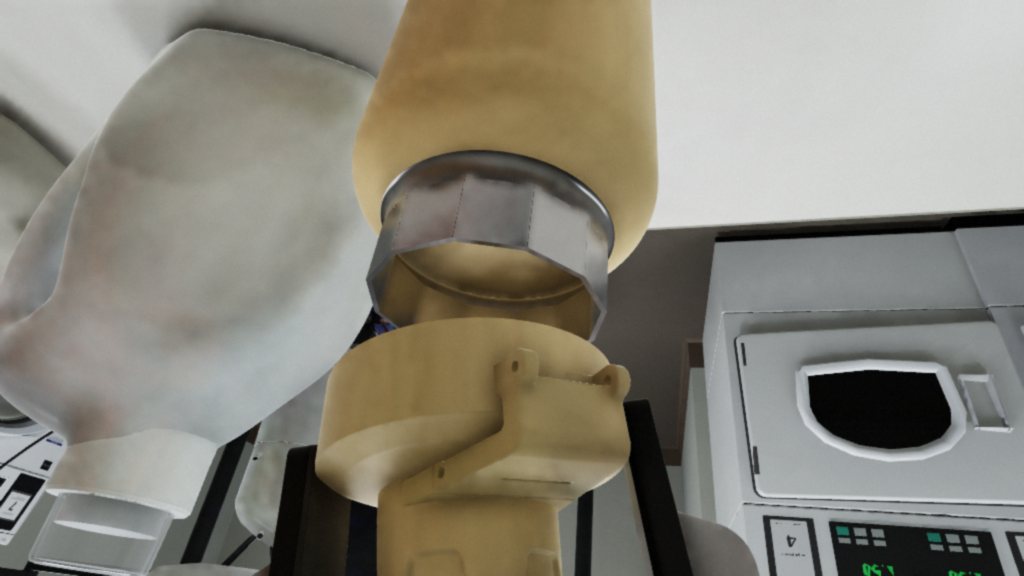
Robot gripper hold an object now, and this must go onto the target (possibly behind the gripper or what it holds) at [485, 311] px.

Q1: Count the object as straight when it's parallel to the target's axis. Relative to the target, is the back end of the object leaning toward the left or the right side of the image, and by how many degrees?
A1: Toward the right side, 9 degrees
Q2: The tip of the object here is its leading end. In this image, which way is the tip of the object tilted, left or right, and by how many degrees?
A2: Left, 9 degrees
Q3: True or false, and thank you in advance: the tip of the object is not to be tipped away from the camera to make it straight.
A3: True
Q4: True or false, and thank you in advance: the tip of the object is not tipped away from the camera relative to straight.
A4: False
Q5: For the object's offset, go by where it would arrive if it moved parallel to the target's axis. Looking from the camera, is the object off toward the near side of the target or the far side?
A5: Far side
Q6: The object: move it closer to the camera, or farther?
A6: Closer
